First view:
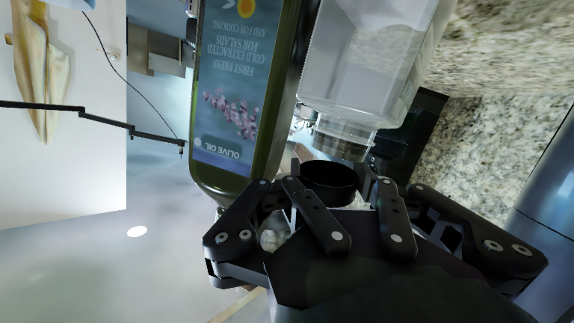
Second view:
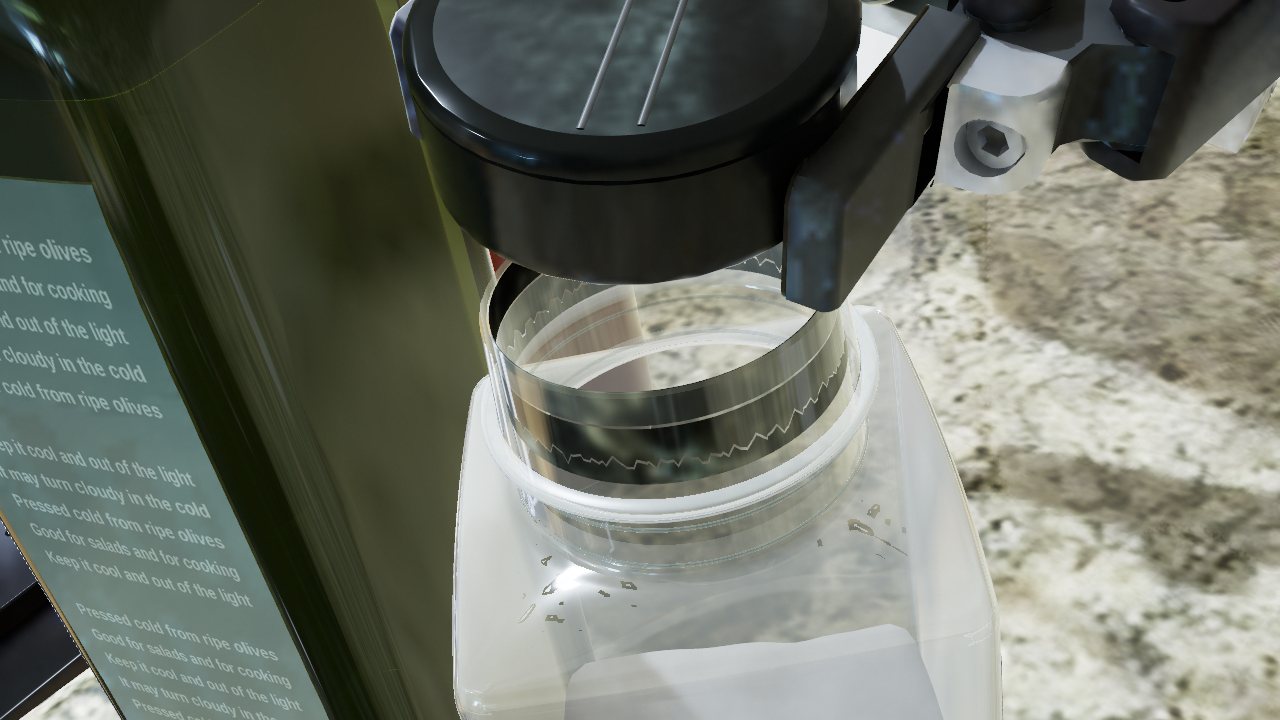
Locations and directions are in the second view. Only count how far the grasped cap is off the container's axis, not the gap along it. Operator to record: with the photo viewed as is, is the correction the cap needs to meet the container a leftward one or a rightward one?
Leftward

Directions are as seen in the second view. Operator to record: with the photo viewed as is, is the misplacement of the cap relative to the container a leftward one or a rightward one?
Rightward

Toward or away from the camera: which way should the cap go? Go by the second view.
Toward the camera

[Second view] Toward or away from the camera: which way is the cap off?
Away from the camera

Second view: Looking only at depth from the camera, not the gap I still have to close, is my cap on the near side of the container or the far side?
It's on the far side.

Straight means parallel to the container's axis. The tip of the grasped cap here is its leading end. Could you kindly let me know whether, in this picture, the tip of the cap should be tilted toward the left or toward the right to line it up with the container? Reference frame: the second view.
The tip should be tilted toward the right.

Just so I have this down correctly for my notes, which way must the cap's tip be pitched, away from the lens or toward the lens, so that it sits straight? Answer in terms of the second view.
Toward
